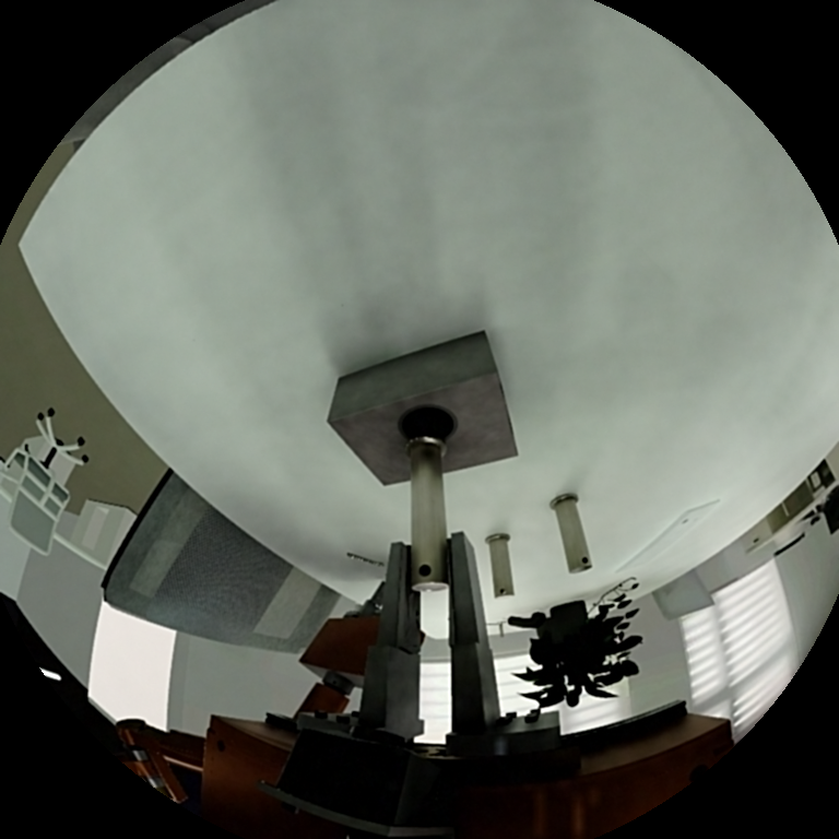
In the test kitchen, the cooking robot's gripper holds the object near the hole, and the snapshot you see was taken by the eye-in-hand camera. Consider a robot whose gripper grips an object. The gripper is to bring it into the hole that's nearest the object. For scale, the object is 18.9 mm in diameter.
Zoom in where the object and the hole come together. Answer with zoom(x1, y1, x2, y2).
zoom(320, 320, 590, 590)
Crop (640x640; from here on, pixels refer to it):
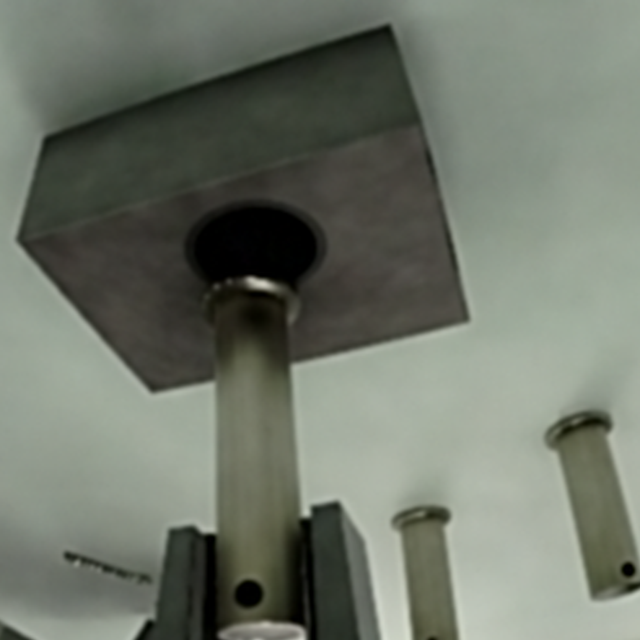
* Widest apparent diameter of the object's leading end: 99 px
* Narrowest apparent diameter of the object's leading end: 63 px
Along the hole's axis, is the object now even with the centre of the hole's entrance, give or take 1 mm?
Yes
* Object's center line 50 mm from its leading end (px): (261, 552)
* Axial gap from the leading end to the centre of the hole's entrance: 0.2 mm
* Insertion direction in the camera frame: [-0.01, -0.73, 0.68]
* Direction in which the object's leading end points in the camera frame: [-0.02, -0.72, 0.69]
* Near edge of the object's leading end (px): (249, 266)
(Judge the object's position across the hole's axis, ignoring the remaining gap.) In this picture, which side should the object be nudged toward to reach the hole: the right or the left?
It should be nudged toward the right.
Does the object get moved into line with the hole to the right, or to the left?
right
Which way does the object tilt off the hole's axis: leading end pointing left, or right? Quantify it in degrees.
Left, 0.9 deg
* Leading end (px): (250, 299)
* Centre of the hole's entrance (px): (255, 251)
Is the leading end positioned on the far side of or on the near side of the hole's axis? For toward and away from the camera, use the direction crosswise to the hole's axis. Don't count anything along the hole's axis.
Far side
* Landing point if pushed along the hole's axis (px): (250, 298)
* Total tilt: 1.2 deg
